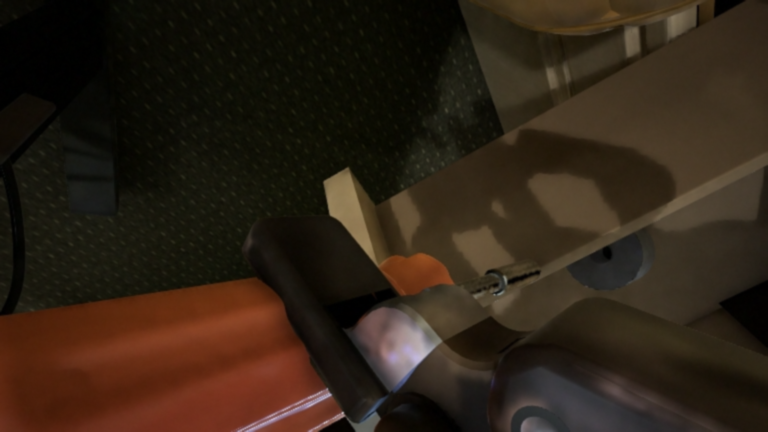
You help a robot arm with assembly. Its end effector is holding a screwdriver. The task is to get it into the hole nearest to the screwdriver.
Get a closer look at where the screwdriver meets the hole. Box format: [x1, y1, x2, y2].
[470, 190, 640, 360]
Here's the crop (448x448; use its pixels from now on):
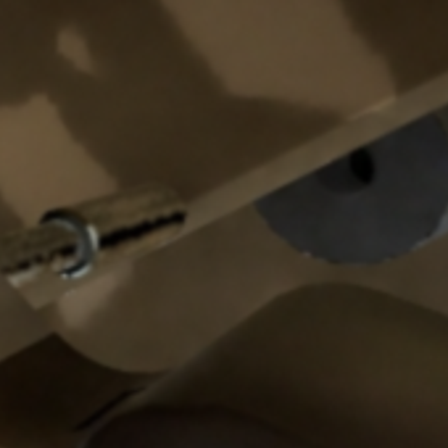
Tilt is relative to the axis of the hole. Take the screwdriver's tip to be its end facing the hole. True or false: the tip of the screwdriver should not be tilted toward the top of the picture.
True
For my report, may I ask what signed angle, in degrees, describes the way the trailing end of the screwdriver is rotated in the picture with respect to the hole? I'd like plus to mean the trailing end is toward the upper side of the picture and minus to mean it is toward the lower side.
-2°
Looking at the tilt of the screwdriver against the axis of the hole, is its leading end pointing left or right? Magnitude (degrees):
Left, 1°
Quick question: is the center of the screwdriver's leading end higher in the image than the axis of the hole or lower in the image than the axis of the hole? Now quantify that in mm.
Lower, 0.7 mm
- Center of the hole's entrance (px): (343, 167)
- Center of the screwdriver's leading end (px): (181, 203)
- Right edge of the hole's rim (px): (373, 168)
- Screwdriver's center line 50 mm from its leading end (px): (49, 247)
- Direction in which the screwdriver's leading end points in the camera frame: [0.63, -0.02, 0.77]
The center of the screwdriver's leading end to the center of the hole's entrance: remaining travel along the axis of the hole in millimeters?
Unclear from nearly end-on: probably 91 to 121 mm. A side view would help.
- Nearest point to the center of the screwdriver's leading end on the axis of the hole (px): (189, 199)
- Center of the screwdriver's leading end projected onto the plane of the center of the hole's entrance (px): (336, 170)
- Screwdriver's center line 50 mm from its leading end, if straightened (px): (40, 233)
